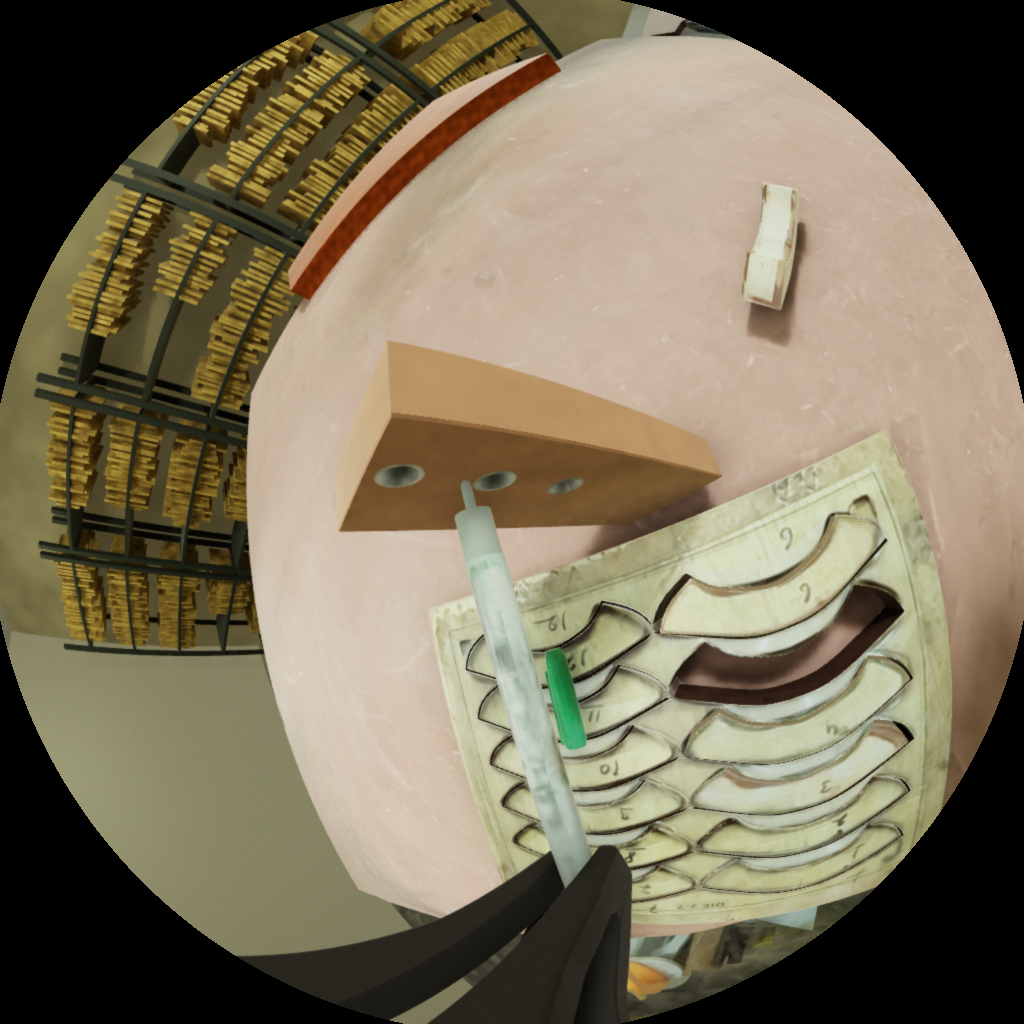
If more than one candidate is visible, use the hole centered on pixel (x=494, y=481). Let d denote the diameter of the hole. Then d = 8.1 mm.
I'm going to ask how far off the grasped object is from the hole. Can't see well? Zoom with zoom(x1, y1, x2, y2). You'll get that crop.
zoom(330, 400, 600, 670)
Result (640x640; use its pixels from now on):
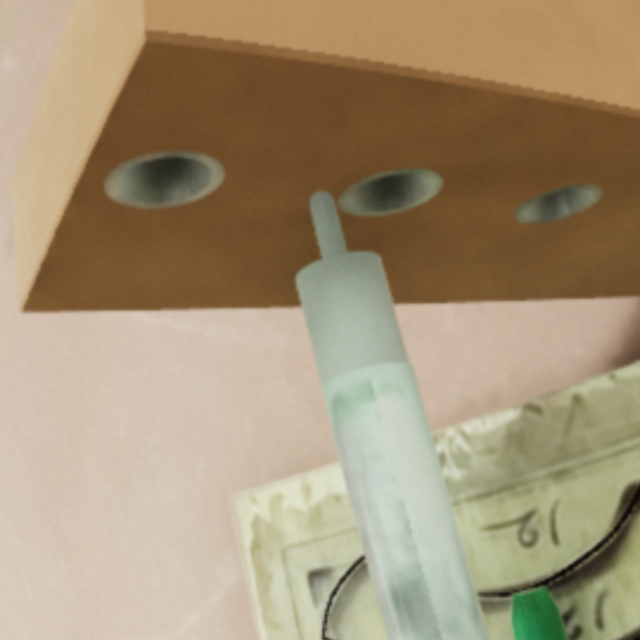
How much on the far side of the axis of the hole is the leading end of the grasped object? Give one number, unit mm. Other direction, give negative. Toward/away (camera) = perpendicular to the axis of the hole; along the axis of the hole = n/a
-8.0
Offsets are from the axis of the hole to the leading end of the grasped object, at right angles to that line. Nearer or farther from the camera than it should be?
nearer
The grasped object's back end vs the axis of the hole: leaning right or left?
right
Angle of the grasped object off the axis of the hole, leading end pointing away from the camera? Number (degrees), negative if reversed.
-0.2
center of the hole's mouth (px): (390,193)
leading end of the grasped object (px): (319,192)
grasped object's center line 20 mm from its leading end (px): (377,420)
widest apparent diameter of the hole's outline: 85 px
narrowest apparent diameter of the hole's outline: 34 px
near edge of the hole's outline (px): (388,175)
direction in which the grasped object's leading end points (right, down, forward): [-0.26, -0.91, 0.31]
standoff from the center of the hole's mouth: 1.9 mm
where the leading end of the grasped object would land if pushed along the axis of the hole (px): (315,172)
